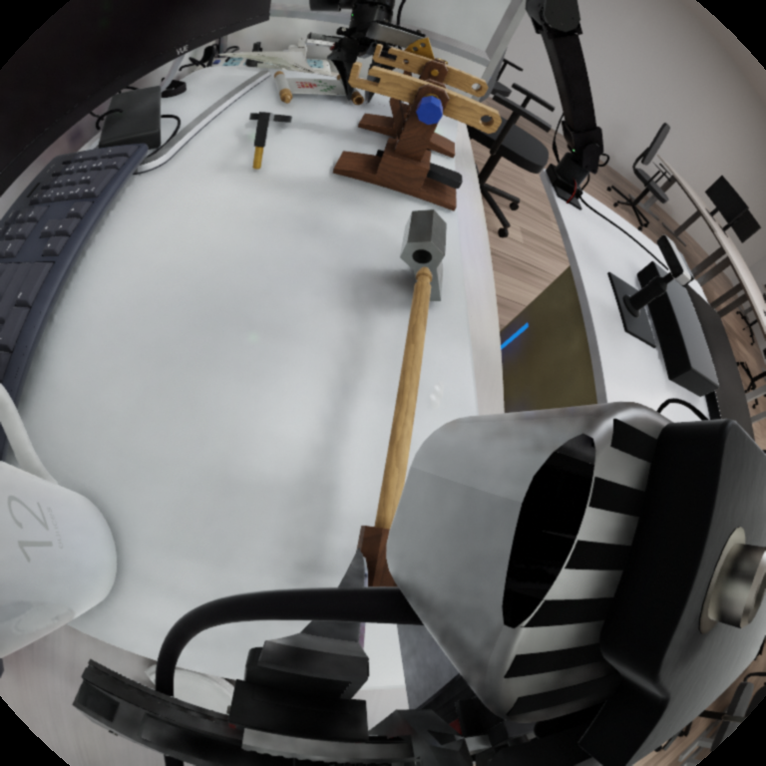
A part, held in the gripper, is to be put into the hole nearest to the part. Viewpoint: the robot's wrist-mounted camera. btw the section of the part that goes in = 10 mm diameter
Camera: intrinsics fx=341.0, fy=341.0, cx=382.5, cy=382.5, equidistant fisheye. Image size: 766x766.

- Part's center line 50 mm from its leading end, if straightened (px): (417, 335)
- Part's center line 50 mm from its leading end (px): (416, 333)
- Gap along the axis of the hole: 9.3 mm
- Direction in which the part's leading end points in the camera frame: [0.17, -0.88, 0.44]
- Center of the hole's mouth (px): (422, 256)

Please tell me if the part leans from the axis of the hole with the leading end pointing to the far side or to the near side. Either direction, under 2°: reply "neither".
neither
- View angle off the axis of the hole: 43°
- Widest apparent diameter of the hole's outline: 20 px
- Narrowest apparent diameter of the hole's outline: 14 px
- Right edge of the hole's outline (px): (432, 258)

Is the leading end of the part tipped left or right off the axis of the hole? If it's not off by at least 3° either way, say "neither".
neither

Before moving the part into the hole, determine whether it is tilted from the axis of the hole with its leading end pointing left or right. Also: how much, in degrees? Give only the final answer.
Right, 1°
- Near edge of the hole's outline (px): (422, 249)
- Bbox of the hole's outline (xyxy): [412, 249, 432, 263]
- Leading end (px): (424, 269)
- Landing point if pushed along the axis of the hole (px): (426, 260)
